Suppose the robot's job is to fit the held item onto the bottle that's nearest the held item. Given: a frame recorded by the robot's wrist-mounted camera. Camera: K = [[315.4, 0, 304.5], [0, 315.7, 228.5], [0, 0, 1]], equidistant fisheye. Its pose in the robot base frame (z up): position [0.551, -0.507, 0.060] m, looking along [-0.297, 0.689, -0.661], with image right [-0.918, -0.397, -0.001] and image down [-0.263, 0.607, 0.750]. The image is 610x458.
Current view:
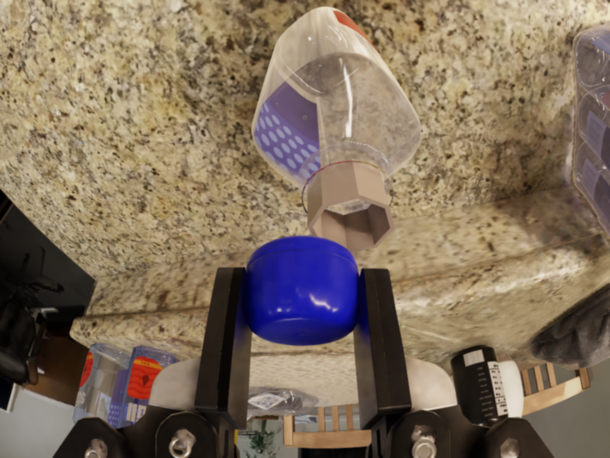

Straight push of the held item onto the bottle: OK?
No. Tilt the held item's rear end 4° nearer to the camera, pivoting on its leading end. Move the held item 15.3 mm to the right and 3.1 mm nearer to the camera. Then push it straight on.
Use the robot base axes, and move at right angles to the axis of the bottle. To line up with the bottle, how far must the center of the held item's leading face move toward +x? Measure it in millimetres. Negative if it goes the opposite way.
-12.0
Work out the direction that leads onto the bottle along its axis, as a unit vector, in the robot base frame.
[0.00, 0.00, -1.00]
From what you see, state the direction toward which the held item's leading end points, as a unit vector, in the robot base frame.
[0.04, -0.06, -1.00]
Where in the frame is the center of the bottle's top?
(352, 227)
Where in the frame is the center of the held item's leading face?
(301, 265)
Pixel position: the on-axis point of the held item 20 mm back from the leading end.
(302, 331)
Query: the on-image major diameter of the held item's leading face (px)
108 px
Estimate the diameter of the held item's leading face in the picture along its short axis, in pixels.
56 px
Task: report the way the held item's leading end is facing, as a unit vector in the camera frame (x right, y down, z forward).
[-0.01, -0.80, 0.60]
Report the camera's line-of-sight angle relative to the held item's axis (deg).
59°
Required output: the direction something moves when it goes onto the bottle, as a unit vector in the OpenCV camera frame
[0.00, -0.75, 0.66]
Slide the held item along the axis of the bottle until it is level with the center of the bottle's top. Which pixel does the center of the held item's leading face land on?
(302, 237)
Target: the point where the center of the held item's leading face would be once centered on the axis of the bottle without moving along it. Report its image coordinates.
(355, 255)
